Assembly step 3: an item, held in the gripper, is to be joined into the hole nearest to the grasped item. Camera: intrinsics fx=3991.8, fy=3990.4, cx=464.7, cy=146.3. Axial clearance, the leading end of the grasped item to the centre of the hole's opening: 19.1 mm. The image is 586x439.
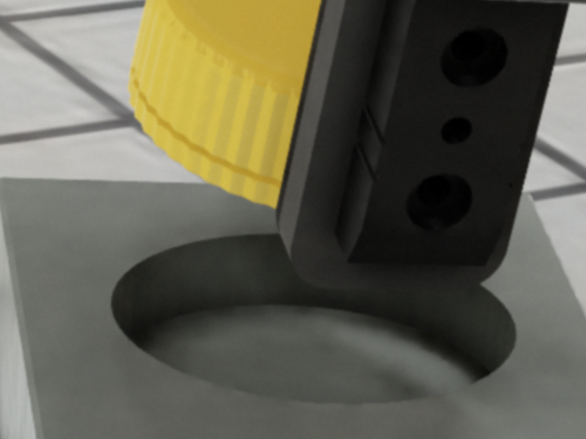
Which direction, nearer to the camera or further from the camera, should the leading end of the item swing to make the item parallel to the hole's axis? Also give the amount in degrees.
9 degrees nearer
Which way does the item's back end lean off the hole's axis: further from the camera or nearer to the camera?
nearer
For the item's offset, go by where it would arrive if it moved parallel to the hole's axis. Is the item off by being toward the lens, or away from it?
Away from the lens, 6.8 mm.
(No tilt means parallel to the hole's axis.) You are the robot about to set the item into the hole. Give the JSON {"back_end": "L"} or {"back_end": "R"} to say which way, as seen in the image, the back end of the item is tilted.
{"back_end": "R"}
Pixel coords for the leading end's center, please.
(319, 116)
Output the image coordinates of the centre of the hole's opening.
(314, 315)
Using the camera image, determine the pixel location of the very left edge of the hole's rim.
(111, 295)
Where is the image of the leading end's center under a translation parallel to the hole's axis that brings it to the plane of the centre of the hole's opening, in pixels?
(303, 287)
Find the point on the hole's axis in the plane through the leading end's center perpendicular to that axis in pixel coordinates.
(331, 142)
